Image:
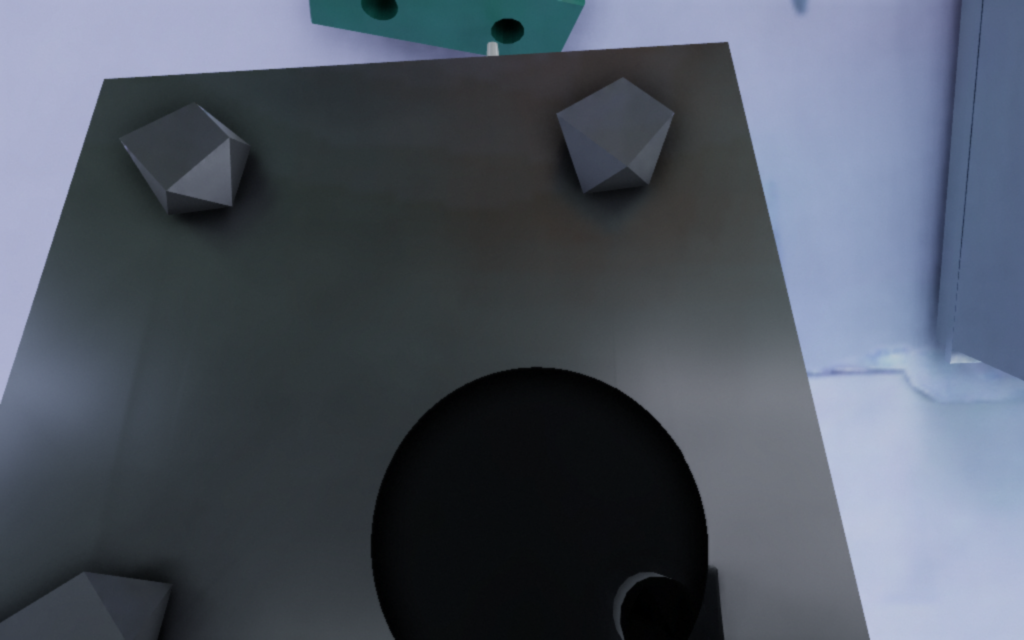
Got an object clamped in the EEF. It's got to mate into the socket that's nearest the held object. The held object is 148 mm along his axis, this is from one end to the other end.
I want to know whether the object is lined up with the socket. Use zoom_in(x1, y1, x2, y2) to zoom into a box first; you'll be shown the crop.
zoom_in(440, 0, 560, 120)
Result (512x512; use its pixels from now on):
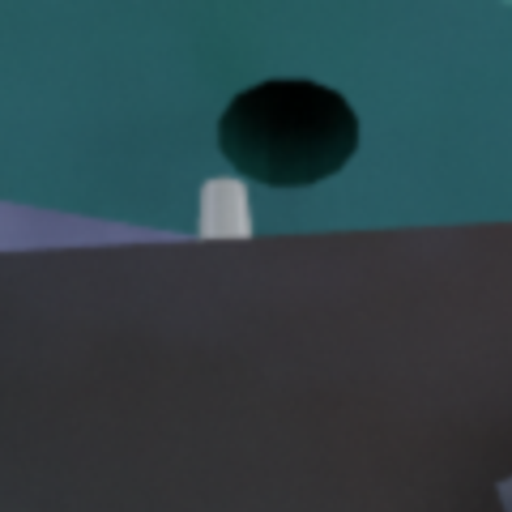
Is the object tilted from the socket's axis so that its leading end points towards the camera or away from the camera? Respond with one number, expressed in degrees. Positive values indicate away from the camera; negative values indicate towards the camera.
-13.4
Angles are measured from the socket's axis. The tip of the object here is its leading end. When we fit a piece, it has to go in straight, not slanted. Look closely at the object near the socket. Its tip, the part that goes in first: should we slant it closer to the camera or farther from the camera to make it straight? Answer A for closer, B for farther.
B
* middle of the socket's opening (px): (288, 134)
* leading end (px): (223, 189)
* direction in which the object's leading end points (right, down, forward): [-0.04, -1.00, 0.02]
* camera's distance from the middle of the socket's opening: 11.8 cm
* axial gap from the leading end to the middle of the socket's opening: 3.0 mm
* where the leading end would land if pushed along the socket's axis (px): (222, 134)
